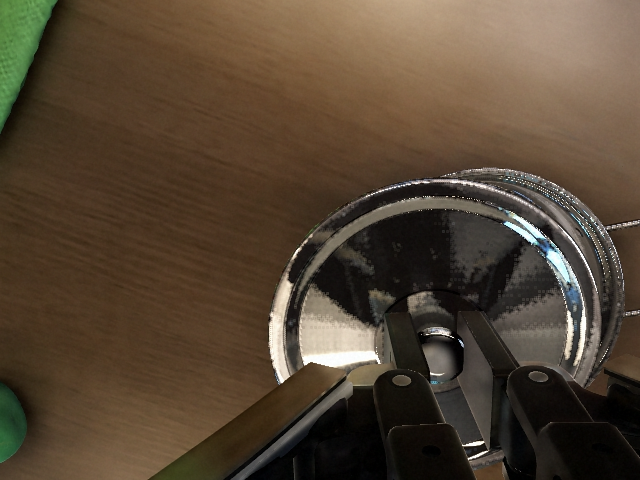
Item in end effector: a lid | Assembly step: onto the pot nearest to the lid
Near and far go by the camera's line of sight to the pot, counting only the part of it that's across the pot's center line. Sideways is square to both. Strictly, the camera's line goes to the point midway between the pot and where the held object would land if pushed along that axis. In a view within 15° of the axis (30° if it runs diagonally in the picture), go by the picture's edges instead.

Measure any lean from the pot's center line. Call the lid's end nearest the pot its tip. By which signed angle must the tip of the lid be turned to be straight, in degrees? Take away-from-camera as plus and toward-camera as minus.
+5°
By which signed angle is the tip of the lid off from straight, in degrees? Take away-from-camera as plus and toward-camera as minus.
-5°
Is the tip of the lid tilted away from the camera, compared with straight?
No
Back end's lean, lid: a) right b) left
b
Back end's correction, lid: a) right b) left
a
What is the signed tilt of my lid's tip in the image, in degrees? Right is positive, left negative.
4°
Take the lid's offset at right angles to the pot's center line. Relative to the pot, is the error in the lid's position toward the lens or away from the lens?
Toward the lens
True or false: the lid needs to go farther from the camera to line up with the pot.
True
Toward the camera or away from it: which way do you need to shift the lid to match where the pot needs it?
Away
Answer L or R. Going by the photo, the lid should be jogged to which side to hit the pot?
R
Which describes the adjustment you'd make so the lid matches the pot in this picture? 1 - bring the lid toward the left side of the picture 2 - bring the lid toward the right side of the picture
2
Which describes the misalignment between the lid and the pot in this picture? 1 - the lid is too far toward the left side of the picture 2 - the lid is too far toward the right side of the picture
1
